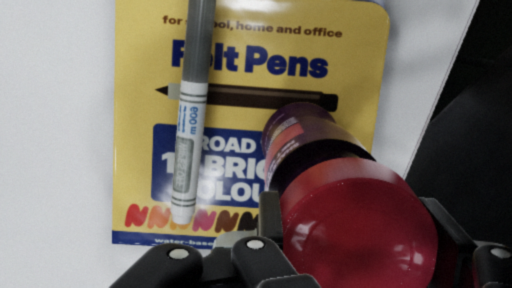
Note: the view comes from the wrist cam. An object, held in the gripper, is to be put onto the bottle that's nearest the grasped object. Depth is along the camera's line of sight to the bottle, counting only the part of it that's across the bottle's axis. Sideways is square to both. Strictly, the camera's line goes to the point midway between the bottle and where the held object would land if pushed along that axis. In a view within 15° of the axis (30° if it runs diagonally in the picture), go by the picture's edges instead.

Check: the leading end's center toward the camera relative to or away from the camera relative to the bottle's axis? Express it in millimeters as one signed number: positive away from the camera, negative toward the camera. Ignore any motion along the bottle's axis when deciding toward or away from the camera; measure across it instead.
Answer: -3.1
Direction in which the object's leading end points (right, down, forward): [0.03, -0.27, 0.96]
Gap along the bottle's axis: 25.1 mm
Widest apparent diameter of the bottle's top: 107 px
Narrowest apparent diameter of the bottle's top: 97 px
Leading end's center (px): [346, 226]
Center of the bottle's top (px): [332, 207]
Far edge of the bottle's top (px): [354, 250]
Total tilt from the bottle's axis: 4 degrees
